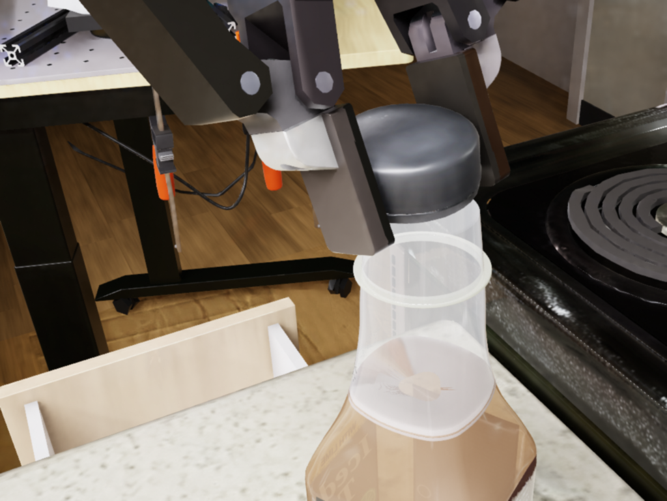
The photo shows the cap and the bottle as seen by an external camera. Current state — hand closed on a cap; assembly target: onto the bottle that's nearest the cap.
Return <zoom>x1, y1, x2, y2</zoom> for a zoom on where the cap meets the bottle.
<zoom>270, 50, 550, 330</zoom>
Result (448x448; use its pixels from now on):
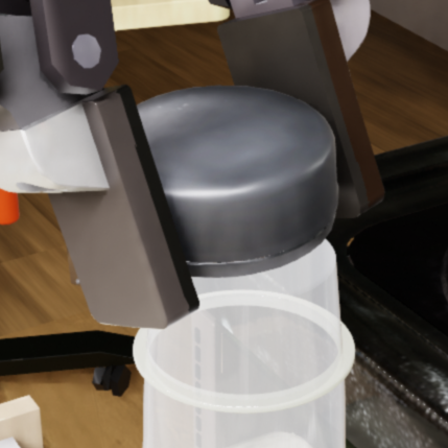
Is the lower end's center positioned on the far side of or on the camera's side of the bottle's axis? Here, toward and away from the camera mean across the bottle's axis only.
Far side
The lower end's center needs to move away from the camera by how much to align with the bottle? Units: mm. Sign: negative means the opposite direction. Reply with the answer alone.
-7
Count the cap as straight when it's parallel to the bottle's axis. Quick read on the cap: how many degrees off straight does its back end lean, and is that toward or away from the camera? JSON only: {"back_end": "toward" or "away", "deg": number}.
{"back_end": "toward", "deg": 4}
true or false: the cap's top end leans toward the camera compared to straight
true
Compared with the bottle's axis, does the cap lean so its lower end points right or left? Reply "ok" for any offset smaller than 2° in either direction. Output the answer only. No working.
ok
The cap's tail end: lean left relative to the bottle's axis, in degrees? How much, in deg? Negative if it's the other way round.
1
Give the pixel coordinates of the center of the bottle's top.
(244, 254)
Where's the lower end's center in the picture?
(218, 215)
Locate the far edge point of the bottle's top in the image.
(243, 212)
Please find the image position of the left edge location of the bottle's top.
(152, 255)
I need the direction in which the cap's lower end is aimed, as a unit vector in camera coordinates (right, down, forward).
[0.07, 0.81, 0.59]
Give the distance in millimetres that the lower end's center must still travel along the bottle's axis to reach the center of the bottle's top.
4 mm
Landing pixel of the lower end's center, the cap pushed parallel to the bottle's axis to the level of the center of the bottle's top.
(218, 235)
